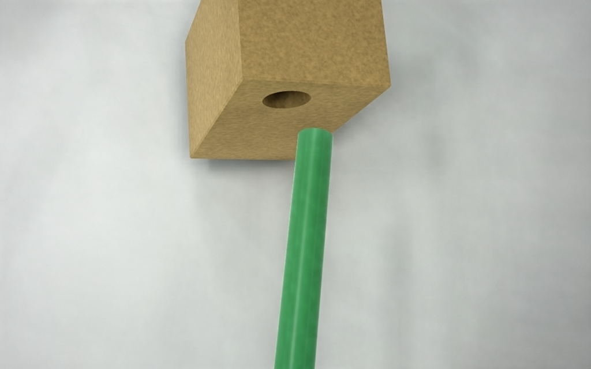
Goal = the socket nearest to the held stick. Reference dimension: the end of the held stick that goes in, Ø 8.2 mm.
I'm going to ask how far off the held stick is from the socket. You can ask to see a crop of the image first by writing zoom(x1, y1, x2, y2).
zoom(170, 30, 440, 300)
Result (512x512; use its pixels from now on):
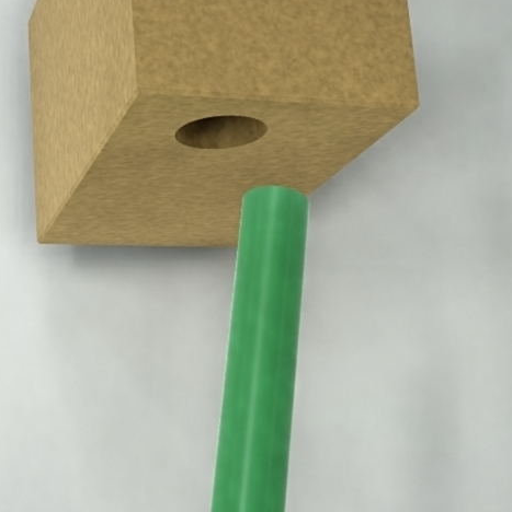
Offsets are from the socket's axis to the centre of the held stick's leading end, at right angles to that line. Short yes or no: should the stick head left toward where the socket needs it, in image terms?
Yes
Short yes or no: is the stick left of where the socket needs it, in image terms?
No
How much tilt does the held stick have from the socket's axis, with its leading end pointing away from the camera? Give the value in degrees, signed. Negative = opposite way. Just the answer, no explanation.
11
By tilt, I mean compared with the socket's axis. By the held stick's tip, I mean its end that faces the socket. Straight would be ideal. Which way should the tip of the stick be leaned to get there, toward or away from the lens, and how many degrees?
Toward the lens, 11°
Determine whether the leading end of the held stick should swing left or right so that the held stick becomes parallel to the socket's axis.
left
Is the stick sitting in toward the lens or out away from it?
in
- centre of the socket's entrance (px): (221,132)
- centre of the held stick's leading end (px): (276,202)
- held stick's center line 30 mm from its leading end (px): (252,445)
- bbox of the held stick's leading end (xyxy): [242, 185, 309, 217]
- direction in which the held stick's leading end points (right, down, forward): [0.10, -0.91, 0.39]
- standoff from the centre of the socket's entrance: 1.20 cm
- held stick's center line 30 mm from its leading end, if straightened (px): (298,454)
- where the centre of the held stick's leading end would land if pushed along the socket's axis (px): (268,107)
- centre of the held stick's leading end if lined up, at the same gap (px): (228,223)
